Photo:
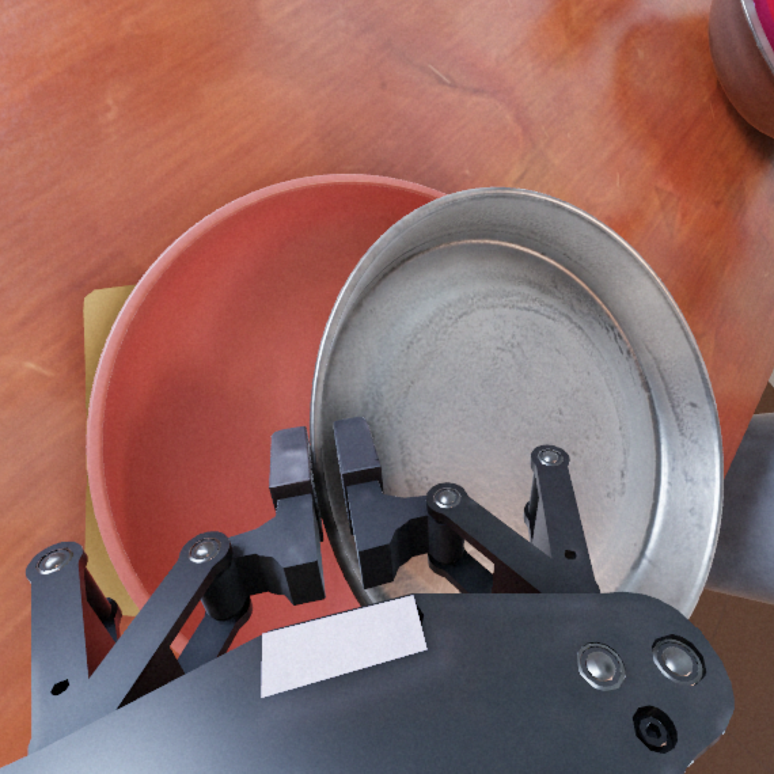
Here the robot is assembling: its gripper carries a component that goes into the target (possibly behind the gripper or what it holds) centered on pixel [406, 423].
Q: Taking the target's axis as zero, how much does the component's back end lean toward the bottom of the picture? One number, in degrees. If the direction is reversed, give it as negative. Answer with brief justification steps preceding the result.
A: Leading end at [519, 434]
20 mm back along its center line: [564, 427]
If it were straight, that would be at [560, 429]
The difference has a component of 1.0 px toward the top of the picture
At about 3.66 px/mm, that's 1.0 / 3.66 = 0.3 mm
Its back end leans asin(0.3 / 20) = 1° that way, so its leading end points toward the bottom of the picture
So: -1

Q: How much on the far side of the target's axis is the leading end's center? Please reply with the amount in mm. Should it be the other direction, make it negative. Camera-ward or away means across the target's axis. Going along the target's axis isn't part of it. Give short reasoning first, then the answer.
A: Leading end at [519, 434], target at [406, 423]
Gap along the axis ≈ 6.6 mm
Pushed straight in, it lands at [507, 435]
Its miss has a component of 98.1 px to the far side
Scale that way ≈ 2.88 px/mm
Offset = 98.1 / 2.88 = 34.1 mm
So: 34.1

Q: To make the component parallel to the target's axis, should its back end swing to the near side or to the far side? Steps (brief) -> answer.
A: Leading end at [519, 434]
20 mm back along its center line: [564, 427]
If it were straight, that would be at [560, 429]
The difference has a component of 3.7 px to the far side
At about 2.89 px/mm, that's 3.7 / 2.89 = 1.3 mm
Its back end leans asin(1.3 / 20) = 4° that way, so its leading end points to the near side
So: Near side
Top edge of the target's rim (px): [367, 182]
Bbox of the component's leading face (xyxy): [314, 240, 658, 660]
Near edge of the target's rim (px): [101, 469]
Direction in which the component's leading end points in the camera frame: [-0.48, 0.18, 0.86]
